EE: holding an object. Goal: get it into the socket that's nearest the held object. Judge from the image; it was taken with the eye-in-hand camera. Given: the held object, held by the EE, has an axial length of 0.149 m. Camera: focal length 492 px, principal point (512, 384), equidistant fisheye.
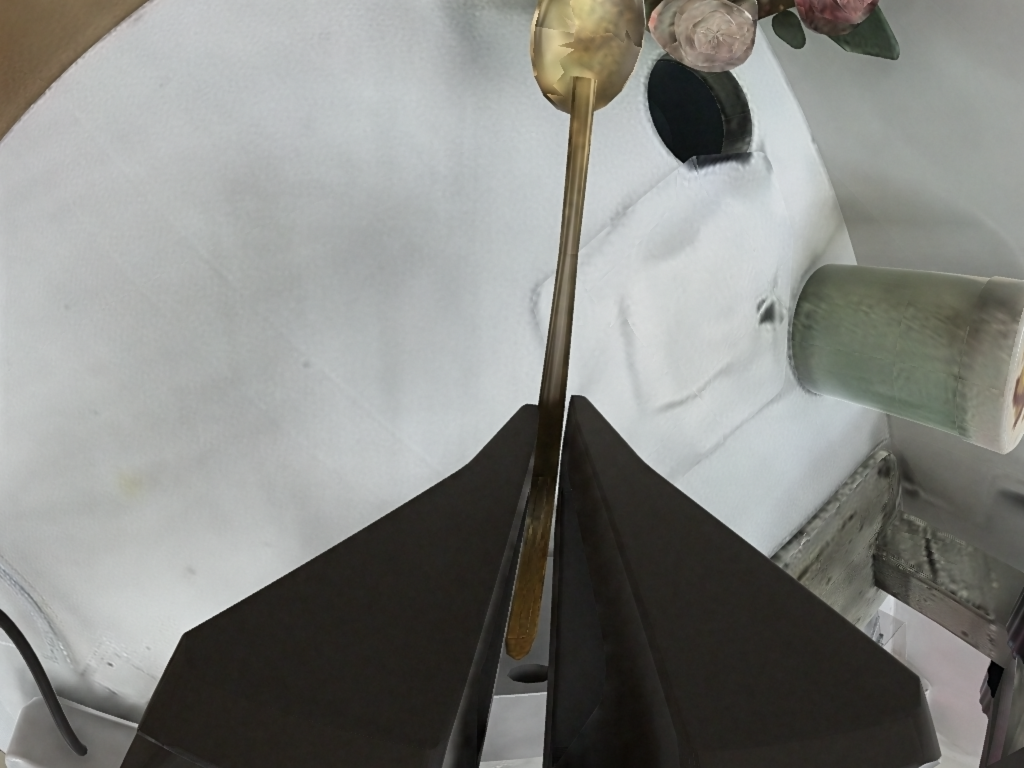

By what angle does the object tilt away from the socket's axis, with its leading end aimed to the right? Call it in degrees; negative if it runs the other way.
0

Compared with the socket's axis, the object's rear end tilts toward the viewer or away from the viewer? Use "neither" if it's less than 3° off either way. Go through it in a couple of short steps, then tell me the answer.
If it were straight, the object would be seen about 46° from end-on
It's seen about 38° from end-on
Its rear end leans 46 - 38 = 8° toward the viewer, so its leading end points away from the viewer
Answer: toward

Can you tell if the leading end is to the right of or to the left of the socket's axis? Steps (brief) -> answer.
Leading end at (517, 657), socket at (531, 673)
Gap along the axis ≈ 5.2 mm
Pushed straight in, it lands at (515, 671)
Its miss has a component of 16.9 px to the left
Scale that way ≈ 3.81 px/mm
Offset = 16.9 / 3.81 = 4.4 mm
Answer: left

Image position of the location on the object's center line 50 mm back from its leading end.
(539, 503)

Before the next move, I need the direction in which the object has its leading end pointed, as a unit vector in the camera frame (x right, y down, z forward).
[-0.08, 0.93, 0.35]
